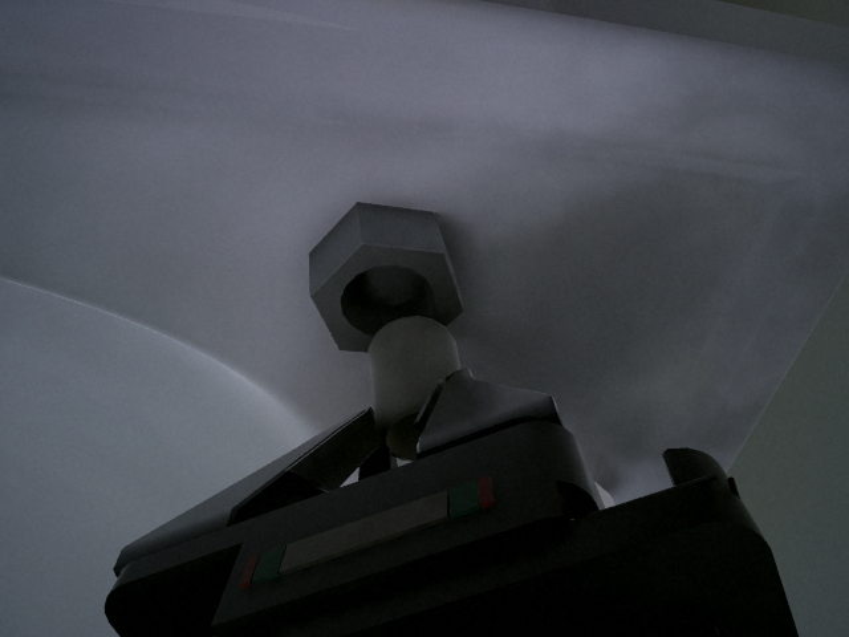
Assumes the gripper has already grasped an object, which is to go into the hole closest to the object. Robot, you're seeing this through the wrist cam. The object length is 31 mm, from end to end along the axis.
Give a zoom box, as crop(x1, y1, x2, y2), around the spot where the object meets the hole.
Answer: crop(280, 190, 520, 430)
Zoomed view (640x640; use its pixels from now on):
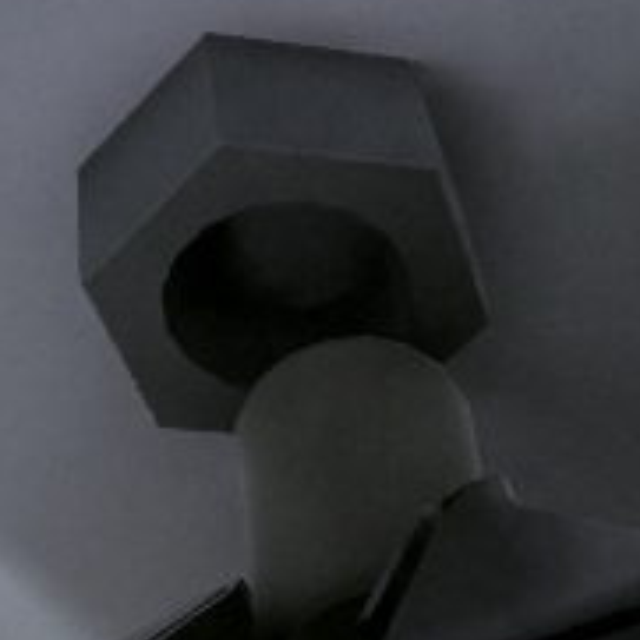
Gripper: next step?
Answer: Move the object 4 mm left and 14 mm to the near side. Then push it straight in.
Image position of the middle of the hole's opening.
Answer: (291, 304)
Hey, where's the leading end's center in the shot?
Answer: (354, 418)
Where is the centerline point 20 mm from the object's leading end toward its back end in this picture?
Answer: (380, 562)
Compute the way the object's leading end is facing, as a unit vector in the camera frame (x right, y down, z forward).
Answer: [-0.13, -0.65, 0.74]
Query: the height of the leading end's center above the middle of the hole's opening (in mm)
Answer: 3 mm
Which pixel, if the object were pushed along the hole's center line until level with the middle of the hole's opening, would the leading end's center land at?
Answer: (351, 399)
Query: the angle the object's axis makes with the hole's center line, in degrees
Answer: 1°
